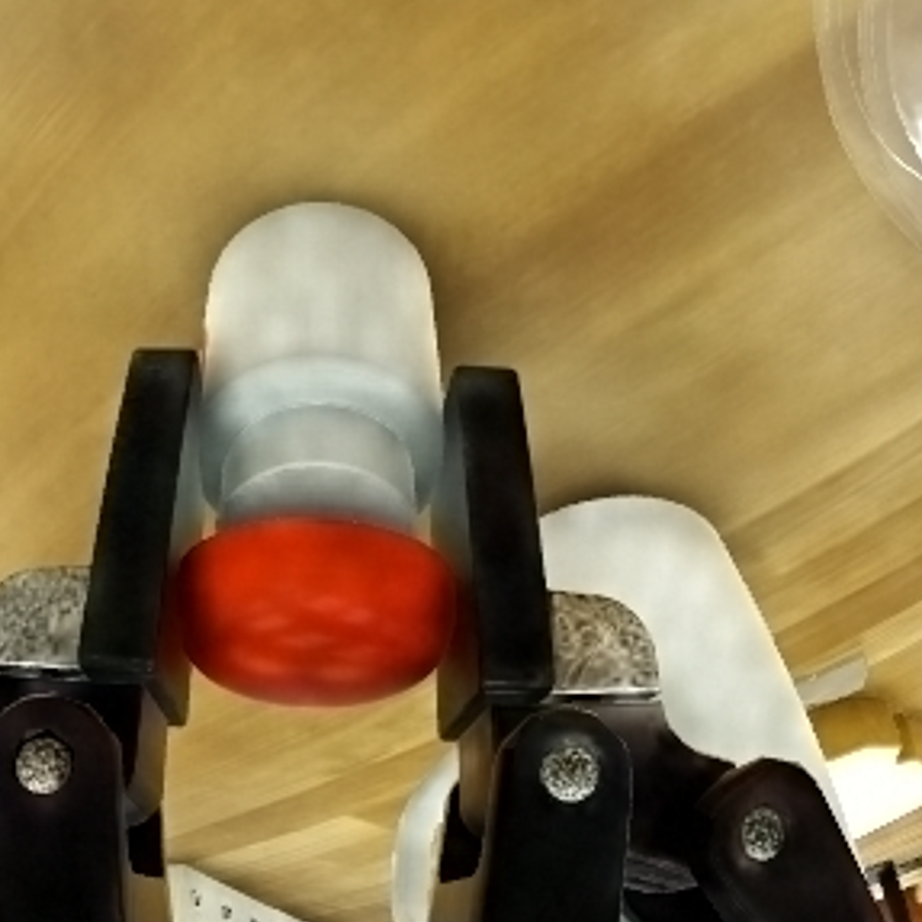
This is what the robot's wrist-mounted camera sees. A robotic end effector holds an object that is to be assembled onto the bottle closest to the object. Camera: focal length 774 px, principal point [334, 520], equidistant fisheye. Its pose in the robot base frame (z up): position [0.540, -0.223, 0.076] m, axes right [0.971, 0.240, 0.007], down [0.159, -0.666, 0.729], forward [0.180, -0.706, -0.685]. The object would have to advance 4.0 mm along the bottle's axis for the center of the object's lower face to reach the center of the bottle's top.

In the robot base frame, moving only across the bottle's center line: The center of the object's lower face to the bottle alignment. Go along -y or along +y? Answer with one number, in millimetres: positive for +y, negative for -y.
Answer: +2
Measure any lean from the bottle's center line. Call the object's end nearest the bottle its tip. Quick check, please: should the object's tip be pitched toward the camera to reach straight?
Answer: No
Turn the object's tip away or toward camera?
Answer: away
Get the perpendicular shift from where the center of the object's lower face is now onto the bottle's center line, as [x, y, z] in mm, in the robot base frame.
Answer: [-0.4, 2.4, 0.0]
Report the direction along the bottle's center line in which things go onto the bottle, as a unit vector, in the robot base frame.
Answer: [0.00, 0.00, -1.00]
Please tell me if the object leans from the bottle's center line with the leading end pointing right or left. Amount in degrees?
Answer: Right, 1 degree
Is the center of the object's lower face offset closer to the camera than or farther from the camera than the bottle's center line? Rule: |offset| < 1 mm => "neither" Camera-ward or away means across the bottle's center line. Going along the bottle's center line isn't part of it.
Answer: Farther
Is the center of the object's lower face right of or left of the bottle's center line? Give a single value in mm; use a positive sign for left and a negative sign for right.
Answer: 0
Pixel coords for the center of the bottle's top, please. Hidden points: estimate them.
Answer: [316, 541]
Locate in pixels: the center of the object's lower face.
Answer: [315, 584]
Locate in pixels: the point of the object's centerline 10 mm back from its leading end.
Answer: [312, 673]
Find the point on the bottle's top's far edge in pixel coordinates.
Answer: [316, 603]
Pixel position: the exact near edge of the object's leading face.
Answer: [315, 514]
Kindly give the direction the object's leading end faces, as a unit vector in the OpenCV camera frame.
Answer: [0.02, -0.87, 0.49]
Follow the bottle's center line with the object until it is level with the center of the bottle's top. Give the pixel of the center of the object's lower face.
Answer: [315, 555]
